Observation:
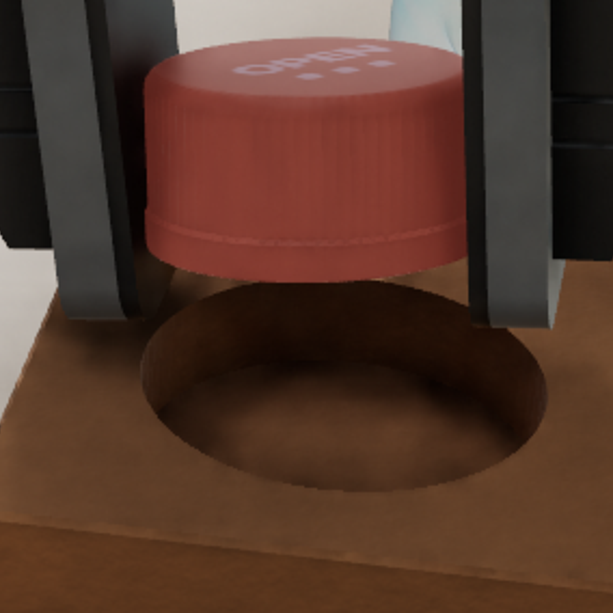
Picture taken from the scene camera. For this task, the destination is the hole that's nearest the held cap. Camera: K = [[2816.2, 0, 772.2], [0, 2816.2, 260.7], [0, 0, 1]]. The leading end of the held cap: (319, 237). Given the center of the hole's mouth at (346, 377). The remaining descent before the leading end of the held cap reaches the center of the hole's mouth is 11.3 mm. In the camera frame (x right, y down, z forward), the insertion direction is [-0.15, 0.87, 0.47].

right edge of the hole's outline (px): (547, 393)
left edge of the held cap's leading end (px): (146, 240)
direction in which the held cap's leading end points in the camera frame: [-0.02, 0.96, 0.26]
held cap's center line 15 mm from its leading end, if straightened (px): (332, 80)
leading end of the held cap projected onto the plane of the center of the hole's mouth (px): (309, 350)

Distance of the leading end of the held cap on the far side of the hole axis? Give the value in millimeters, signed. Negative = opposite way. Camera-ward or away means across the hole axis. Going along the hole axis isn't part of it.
4.0

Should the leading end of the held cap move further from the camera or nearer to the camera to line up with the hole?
nearer

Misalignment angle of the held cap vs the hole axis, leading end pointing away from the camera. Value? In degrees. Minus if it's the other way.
-14

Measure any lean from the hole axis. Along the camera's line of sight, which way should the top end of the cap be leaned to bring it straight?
Toward the camera

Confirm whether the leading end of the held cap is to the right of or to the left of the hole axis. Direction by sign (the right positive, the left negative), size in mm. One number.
-3.4

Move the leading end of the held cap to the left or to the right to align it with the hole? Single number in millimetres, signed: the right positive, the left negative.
3.4

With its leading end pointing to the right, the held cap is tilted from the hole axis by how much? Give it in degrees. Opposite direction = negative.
6

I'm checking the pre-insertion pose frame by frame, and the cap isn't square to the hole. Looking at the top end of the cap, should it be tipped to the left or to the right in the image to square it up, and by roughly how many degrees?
To the right, about 6°
